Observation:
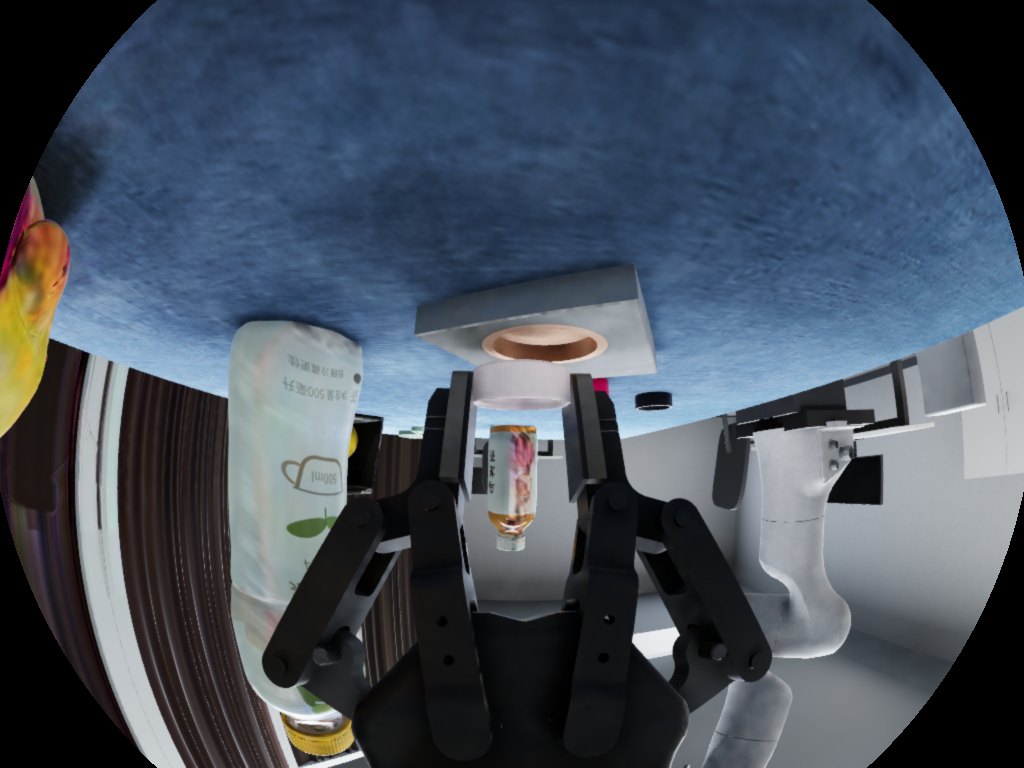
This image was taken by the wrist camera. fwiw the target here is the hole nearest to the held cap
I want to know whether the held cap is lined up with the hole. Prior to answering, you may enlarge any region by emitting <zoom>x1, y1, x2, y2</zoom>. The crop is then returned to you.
<zoom>370, 230, 610, 470</zoom>
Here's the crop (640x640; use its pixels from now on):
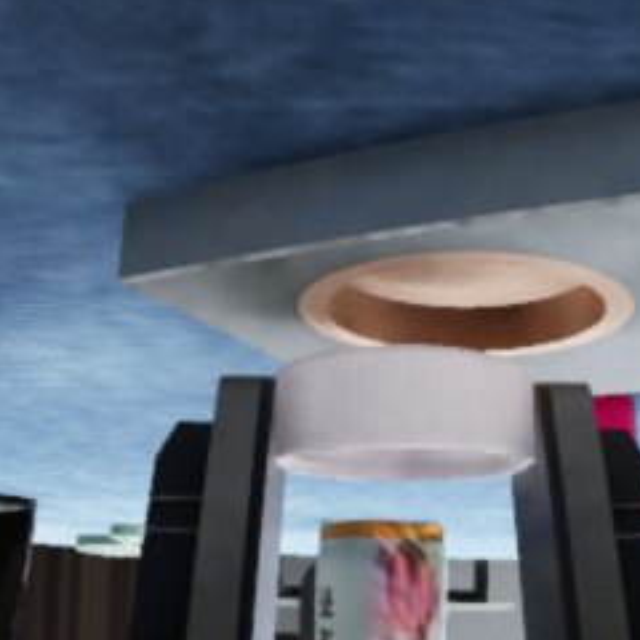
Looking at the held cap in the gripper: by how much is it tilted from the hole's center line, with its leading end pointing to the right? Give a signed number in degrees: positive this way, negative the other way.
-1
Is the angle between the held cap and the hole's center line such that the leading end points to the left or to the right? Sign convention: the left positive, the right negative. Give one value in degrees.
1
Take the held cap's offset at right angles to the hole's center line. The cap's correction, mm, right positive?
7.9 mm
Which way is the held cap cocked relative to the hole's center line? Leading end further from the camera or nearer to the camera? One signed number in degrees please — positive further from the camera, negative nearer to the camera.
-1
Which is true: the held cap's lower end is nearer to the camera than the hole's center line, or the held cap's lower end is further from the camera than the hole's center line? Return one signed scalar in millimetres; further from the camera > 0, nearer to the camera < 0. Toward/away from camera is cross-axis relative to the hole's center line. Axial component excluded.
-3.3
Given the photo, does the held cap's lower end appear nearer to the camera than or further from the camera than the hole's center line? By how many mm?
3.3 mm nearer
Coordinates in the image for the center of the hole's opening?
(466, 313)
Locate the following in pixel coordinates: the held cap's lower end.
(403, 374)
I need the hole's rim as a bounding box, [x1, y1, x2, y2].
[325, 263, 606, 351]
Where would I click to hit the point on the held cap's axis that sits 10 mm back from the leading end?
(403, 454)
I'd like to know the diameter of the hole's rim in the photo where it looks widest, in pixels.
281
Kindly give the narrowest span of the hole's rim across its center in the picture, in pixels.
88
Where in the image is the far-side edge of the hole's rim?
(462, 351)
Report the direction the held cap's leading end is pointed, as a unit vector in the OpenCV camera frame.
[0.01, -0.98, 0.19]
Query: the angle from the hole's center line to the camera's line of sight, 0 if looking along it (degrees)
72
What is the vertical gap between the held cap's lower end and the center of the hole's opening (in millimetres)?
9.0
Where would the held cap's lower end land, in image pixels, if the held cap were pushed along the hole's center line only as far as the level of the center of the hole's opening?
(404, 305)
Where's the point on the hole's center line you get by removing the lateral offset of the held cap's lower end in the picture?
(466, 381)
